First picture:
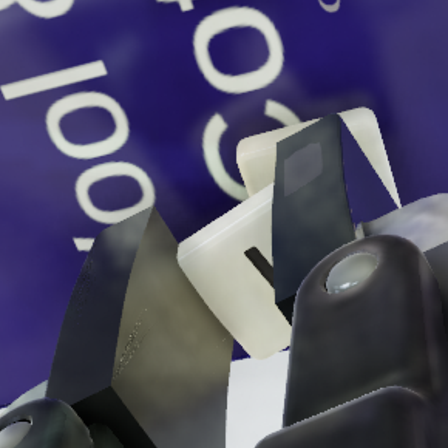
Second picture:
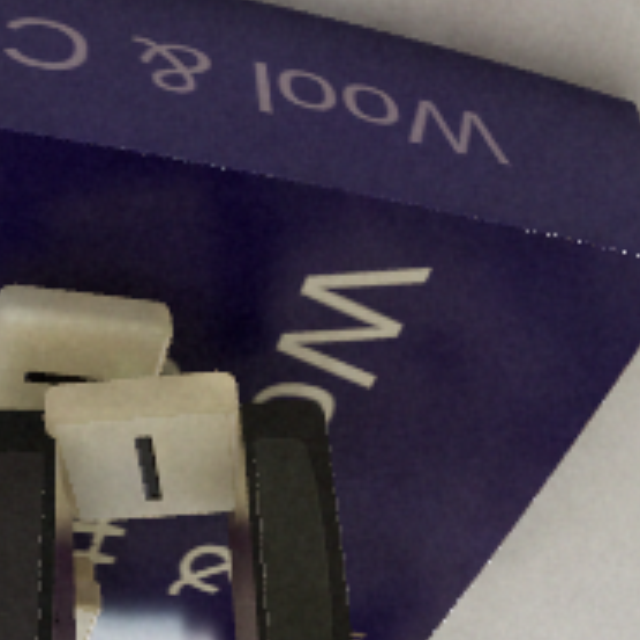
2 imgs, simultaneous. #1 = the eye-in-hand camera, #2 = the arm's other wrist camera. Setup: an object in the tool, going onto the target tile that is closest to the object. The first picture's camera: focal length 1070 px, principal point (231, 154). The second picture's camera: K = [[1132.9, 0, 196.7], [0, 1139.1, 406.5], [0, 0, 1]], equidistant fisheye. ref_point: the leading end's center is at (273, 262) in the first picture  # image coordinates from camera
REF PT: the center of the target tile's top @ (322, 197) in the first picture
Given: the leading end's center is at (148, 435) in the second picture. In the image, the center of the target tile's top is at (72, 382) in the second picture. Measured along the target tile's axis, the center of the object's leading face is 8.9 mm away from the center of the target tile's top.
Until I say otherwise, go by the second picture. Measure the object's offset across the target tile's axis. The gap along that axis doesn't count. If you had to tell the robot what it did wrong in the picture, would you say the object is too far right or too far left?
I'd say it's too far right.
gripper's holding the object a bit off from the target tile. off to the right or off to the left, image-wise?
to the right
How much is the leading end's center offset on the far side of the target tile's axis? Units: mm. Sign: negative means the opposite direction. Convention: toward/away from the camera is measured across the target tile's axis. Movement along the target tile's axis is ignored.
-1
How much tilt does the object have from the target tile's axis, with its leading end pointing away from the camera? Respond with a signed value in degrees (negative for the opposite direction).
-3.8
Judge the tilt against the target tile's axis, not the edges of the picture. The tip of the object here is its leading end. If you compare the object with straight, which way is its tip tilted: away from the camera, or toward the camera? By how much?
Toward the camera, 3.8 degrees
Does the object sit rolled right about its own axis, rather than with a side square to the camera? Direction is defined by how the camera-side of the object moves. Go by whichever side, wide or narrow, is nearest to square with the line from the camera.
no
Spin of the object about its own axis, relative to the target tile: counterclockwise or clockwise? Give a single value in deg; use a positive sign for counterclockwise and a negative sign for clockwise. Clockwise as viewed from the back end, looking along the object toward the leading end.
18.9
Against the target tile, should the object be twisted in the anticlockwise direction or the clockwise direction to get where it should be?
clockwise
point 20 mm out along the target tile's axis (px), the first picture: (329, 286)
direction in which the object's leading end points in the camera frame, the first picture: [0.02, -0.42, 0.91]
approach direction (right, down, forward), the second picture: [-0.09, -0.73, 0.68]
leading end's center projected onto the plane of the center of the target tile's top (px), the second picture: (143, 375)
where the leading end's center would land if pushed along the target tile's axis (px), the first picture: (273, 224)
